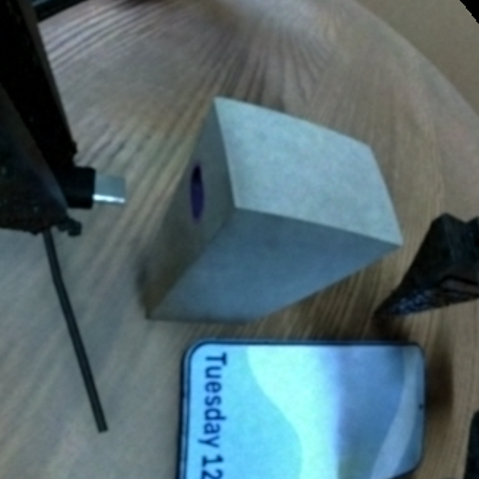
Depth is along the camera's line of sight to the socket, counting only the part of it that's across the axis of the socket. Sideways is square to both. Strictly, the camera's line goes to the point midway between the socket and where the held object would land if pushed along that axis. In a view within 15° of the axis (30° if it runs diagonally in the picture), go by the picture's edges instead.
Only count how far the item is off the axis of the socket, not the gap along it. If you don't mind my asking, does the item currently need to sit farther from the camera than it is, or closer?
closer
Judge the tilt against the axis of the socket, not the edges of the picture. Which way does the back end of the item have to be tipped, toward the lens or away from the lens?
Away from the lens
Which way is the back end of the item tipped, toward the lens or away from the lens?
Toward the lens
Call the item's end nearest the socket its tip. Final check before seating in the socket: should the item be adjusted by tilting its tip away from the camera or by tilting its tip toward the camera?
It should be adjusted by tilting its tip 3° toward the camera.
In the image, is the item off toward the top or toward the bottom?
Bottom
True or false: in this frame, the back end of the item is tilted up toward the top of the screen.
True
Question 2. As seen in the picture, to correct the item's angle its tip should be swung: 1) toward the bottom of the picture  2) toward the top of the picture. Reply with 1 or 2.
2
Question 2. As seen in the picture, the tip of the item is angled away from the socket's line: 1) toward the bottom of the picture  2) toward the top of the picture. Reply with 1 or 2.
1
